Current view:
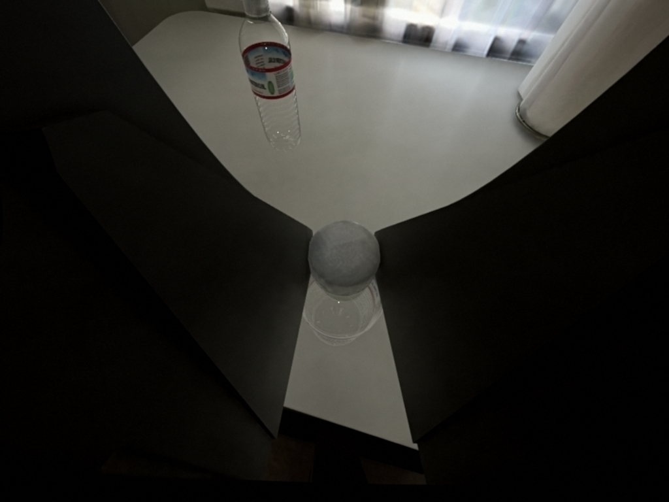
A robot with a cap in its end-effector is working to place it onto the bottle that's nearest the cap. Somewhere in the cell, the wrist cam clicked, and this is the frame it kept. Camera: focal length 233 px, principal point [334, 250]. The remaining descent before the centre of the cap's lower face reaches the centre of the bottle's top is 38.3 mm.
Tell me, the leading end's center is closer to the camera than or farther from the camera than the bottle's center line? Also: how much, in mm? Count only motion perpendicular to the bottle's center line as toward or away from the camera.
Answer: Closer, 7.8 mm
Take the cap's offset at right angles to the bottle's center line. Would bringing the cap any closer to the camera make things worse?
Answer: Yes
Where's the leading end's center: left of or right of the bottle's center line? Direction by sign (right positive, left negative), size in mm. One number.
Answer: -1.4
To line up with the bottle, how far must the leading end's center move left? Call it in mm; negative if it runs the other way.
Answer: -1.4
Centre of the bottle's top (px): [343, 276]
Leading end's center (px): [342, 264]
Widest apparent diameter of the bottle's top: 50 px
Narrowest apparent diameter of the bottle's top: 47 px
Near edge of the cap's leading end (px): [337, 296]
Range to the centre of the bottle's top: 14.0 cm
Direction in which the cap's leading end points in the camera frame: [-0.01, 0.40, 0.92]
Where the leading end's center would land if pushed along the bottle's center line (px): [339, 288]
